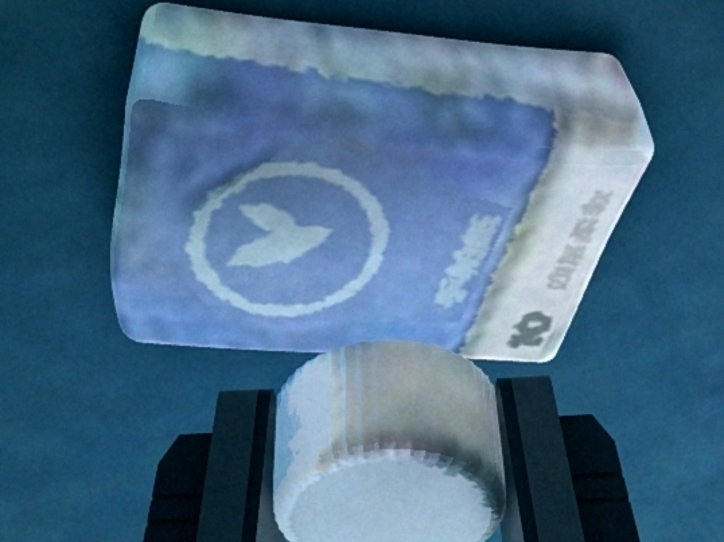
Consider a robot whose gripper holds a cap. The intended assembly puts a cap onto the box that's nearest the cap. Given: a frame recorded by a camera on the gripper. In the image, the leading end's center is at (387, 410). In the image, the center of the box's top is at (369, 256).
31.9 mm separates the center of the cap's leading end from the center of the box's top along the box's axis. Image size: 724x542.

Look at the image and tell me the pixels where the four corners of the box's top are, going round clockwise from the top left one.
(123, 103), (657, 156), (550, 369), (108, 346)
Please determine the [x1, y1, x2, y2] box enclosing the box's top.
[108, 103, 657, 369]
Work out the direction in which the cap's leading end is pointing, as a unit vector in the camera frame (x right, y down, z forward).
[-0.05, -0.74, 0.67]
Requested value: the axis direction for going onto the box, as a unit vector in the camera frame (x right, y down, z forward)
[-0.11, -0.78, 0.62]
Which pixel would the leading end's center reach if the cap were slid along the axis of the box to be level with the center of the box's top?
(368, 234)
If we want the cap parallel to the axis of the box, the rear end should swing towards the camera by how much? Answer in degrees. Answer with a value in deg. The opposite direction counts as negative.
-3
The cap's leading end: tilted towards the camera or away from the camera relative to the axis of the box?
Away
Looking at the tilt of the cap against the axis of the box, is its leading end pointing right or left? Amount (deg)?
3° right
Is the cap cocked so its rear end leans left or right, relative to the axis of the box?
Left
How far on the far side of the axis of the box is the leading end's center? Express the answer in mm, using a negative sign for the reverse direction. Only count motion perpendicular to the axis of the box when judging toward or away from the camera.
-4.9
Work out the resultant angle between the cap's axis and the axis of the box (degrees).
5
